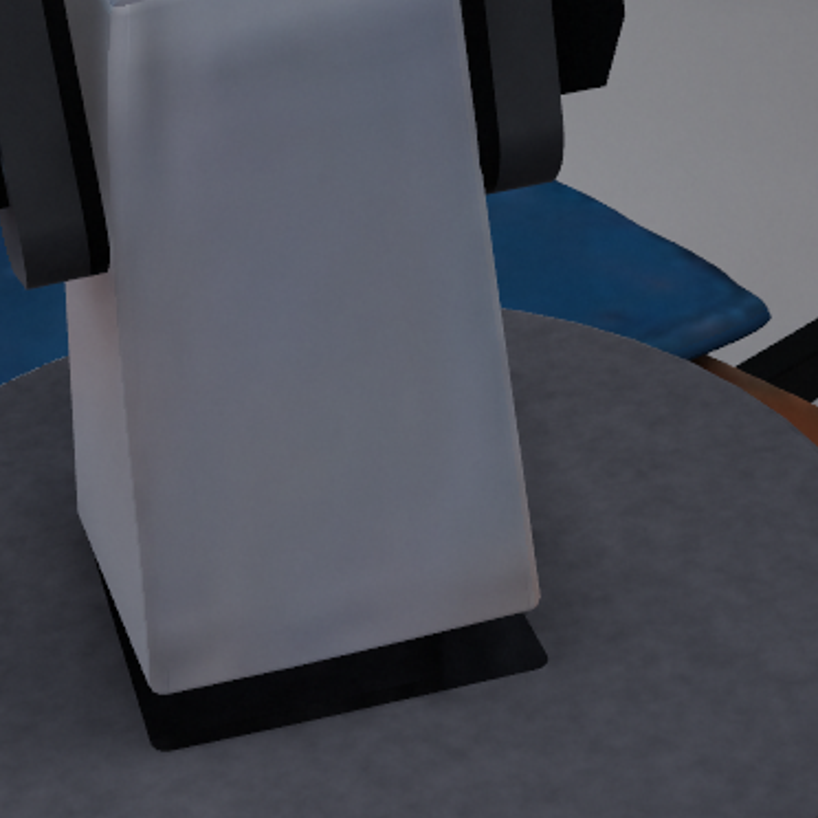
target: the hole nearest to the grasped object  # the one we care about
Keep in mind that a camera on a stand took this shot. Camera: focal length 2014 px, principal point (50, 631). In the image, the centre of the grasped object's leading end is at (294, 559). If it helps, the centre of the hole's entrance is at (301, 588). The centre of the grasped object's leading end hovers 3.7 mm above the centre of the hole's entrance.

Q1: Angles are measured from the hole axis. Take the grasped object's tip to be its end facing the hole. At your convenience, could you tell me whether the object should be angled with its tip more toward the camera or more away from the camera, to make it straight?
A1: Away
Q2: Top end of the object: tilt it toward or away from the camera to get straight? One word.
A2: toward
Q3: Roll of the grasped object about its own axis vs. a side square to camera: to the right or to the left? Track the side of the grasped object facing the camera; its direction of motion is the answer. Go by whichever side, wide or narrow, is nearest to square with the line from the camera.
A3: Right
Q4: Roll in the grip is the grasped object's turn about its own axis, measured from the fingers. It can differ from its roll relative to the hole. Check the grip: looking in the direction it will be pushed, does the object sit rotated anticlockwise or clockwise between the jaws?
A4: It sits rotated anticlockwise between the jaws.
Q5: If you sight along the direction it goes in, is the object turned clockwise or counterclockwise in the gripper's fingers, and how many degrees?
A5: Counterclockwise, 2 degrees
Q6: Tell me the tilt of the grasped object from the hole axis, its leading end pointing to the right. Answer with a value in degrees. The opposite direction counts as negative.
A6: 0
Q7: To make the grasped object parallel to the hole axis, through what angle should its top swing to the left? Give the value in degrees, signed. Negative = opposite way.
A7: 0
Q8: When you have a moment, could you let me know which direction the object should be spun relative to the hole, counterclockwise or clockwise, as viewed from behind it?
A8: Clockwise
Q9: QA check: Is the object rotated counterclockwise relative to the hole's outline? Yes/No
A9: Yes
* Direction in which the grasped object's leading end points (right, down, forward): [0.15, 0.83, 0.53]
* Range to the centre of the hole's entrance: 18.8 cm
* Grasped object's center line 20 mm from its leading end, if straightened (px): (275, 375)
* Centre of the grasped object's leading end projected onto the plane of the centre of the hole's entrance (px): (297, 590)
